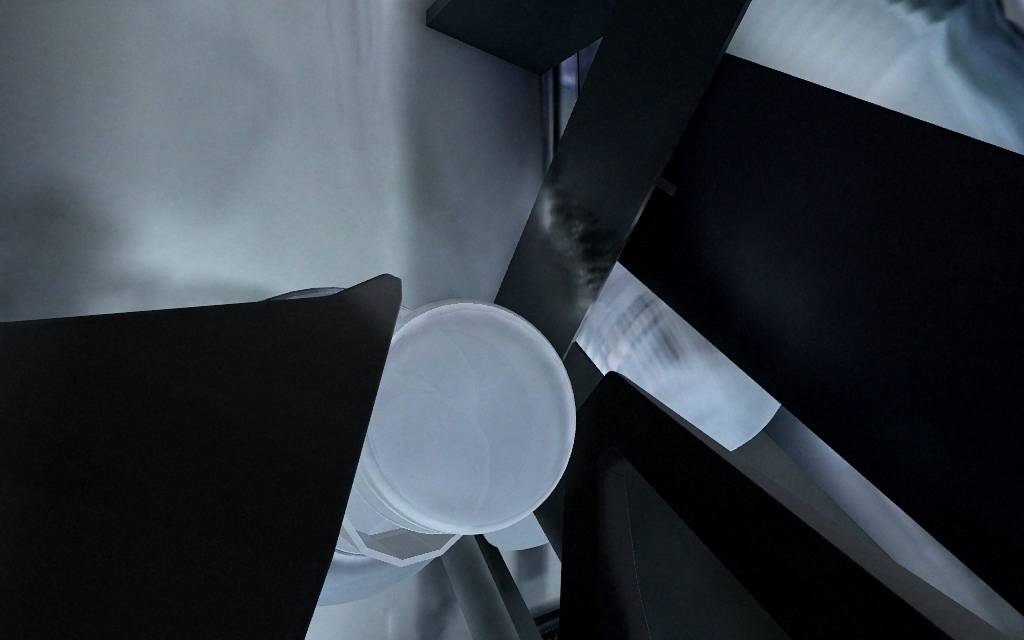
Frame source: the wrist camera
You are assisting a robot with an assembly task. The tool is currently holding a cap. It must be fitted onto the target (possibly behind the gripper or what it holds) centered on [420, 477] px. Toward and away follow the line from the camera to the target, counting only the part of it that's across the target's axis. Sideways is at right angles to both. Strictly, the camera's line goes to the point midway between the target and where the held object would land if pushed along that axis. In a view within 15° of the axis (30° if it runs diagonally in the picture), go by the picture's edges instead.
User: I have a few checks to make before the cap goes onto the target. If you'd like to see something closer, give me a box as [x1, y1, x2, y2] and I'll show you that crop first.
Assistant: [240, 160, 720, 640]
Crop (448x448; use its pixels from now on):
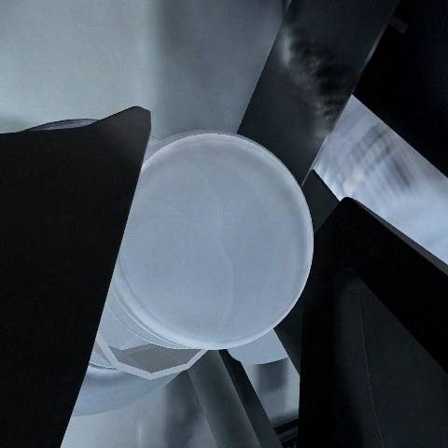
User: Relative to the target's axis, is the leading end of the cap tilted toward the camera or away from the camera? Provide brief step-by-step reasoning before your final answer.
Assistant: Leading end at (193, 242)
20 mm back along its center line: (226, 234)
If it were straight, that would be at (246, 256)
The difference has a component of 23.9 px toward the camera
At about 4.58 px/mm, that's 23.9 / 4.58 = 5.2 mm
Its tail end leans asin(5.2 / 20) = 15° that way, so its leading end points away from the camera
So: Away
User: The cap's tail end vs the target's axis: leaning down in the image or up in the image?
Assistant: Up
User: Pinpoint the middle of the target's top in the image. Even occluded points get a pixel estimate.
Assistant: (168, 296)
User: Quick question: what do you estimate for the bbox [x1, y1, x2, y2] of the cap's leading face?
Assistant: [89, 147, 283, 349]
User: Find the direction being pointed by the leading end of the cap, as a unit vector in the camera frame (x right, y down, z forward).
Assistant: [-0.40, 0.24, 0.89]
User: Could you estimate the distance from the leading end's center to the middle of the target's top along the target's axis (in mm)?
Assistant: 10.2 mm
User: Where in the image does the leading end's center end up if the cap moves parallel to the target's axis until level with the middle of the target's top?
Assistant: (171, 237)
